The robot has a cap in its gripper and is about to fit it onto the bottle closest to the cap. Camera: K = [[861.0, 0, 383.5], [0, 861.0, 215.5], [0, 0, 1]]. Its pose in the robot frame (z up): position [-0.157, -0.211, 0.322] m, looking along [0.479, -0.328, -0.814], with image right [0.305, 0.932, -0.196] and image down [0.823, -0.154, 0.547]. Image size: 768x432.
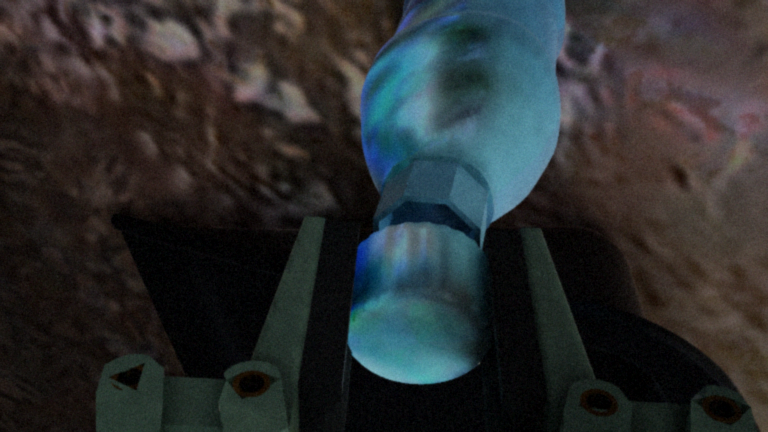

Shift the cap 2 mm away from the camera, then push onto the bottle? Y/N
No. That move goes the wrong way. Swing the cap's back end 10° left and 7° towards the camera, pivoting on its leading end. Shift the cap 2 mm towards the camera. Then guide it straight on.
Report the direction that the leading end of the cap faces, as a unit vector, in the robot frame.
[-0.20, -0.09, -0.98]
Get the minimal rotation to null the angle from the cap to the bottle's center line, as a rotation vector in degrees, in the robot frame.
[5, -11, 0]
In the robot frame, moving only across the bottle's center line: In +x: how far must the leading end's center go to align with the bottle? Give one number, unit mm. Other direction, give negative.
-2
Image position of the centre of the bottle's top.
[425, 242]
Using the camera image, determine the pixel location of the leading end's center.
[419, 272]
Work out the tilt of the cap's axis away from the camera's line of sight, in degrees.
47°
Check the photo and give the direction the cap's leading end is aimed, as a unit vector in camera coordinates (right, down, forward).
[0.04, -0.68, 0.73]
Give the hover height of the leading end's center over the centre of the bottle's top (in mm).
9 mm
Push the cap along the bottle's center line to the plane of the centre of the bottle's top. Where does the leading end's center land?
[425, 249]
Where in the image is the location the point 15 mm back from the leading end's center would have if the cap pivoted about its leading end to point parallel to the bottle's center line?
[407, 315]
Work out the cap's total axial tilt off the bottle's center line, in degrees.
13°
